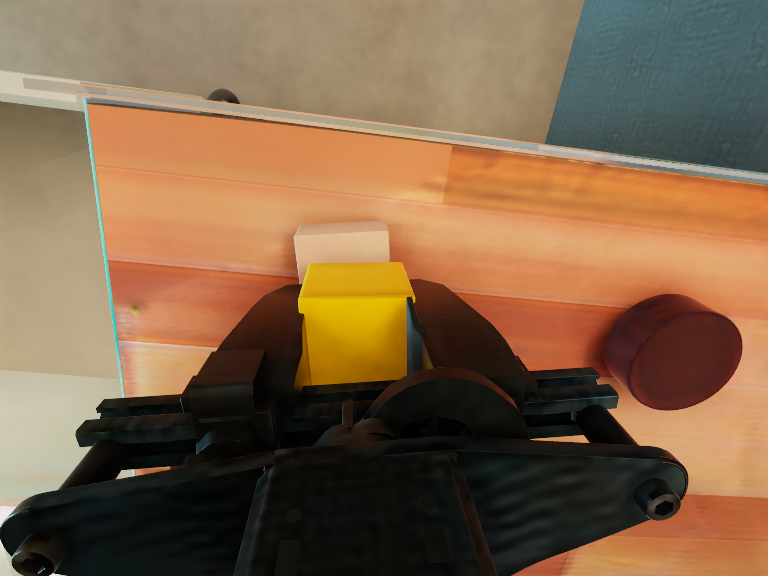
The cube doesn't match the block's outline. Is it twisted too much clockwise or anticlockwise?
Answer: clockwise

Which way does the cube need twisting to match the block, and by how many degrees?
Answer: Counterclockwise, 3°

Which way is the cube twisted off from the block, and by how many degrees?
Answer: Clockwise, 3°

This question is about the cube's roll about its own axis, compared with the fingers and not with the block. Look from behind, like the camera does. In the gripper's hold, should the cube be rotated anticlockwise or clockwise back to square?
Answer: It should be rotated anticlockwise by 2 degrees.

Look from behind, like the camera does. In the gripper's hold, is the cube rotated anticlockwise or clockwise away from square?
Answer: It's rotated clockwise by 2 degrees.

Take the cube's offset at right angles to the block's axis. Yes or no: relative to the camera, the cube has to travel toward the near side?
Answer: Yes

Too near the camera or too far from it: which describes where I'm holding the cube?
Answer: Too far from it.

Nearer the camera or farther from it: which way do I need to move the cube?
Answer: Nearer the camera.

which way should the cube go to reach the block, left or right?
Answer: left

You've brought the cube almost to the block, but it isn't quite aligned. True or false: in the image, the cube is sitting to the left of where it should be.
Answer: False
